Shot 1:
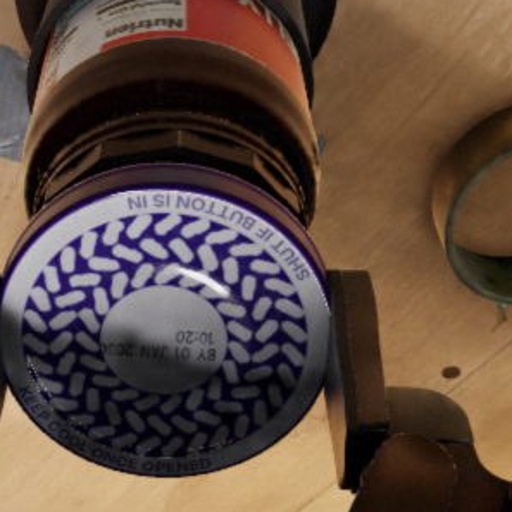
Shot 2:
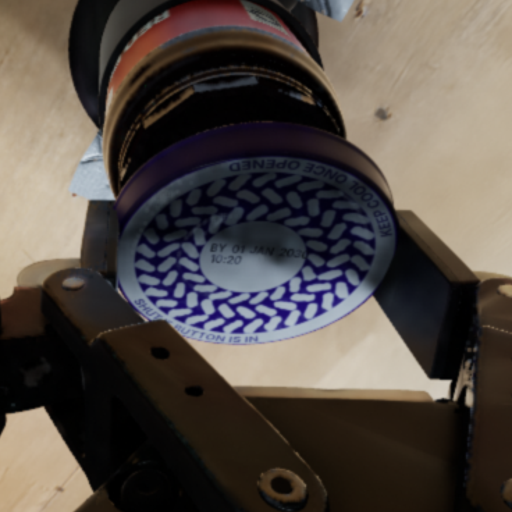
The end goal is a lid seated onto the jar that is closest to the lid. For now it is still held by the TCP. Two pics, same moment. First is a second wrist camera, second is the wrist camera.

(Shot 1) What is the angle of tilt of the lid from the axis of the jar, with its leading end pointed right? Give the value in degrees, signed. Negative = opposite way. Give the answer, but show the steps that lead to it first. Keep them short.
Leading end at (164, 320)
10 mm back along its center line: (163, 346)
If it were straight, that would be at (164, 357)
The difference has a component of 0.8 px left
At about 5.31 px/mm, that's 0.8 / 5.31 = 0.2 mm
Its rear end leans asin(0.2 / 10) = 1° that way, so its leading end points right
Final answer: 1

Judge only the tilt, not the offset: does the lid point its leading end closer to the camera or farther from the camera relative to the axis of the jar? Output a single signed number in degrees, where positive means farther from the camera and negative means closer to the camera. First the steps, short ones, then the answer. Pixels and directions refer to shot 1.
If it were straight, the lid would be seen about 45° from end-on
It's seen about 29° from end-on
Its rear end leans 45 - 29 = 16° closer to the camera, so its leading end points farther from the camera
Final answer: 16
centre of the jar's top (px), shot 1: (168, 262)
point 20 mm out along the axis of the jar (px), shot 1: (167, 329)
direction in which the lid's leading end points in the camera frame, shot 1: [0.04, -0.45, 0.89]
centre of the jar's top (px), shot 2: (235, 194)
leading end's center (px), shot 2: (248, 232)
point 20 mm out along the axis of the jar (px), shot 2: (247, 233)
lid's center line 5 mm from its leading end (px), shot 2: (250, 248)
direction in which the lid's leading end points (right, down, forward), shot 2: [0.01, -0.69, 0.72]
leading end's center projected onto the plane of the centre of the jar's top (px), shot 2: (237, 197)
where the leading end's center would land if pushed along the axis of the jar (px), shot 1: (165, 259)

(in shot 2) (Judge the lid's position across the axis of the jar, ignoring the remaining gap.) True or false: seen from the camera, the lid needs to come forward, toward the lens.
True
